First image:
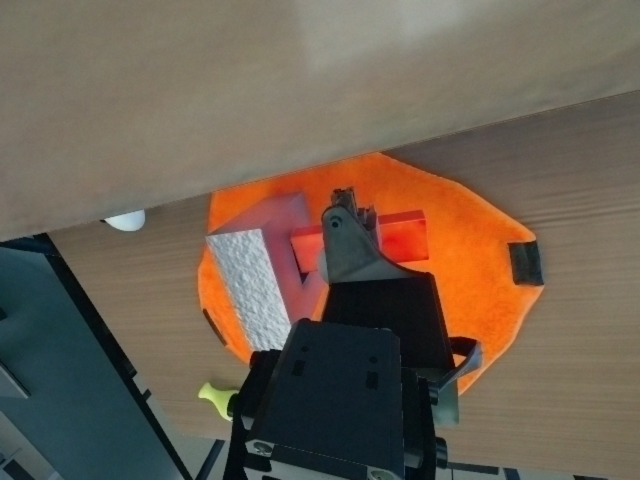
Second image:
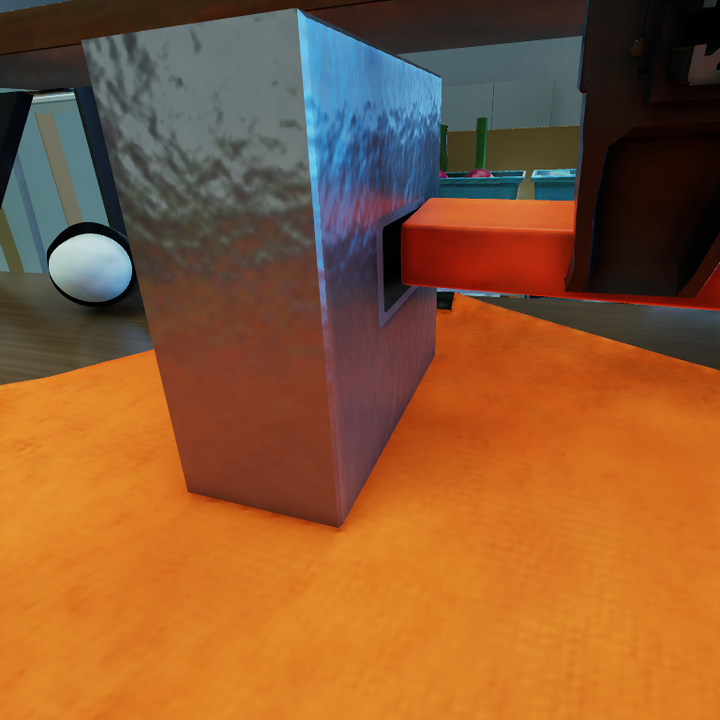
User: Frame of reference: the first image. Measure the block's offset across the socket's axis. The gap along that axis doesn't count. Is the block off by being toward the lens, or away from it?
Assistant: Toward the lens, 5.7 mm.
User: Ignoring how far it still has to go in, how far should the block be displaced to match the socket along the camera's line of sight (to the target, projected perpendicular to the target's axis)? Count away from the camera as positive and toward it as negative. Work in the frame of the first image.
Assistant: +5.7 mm
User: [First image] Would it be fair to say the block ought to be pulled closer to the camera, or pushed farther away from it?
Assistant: pushed
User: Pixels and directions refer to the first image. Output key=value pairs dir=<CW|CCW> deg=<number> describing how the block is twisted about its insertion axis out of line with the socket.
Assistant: dir=CCW deg=5.0
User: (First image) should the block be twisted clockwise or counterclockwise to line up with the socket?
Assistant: clockwise
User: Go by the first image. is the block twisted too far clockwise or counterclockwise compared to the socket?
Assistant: counterclockwise
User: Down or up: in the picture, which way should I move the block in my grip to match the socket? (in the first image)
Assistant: down
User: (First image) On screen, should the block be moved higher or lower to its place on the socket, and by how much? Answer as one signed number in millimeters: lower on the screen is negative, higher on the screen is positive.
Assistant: -5.8 mm
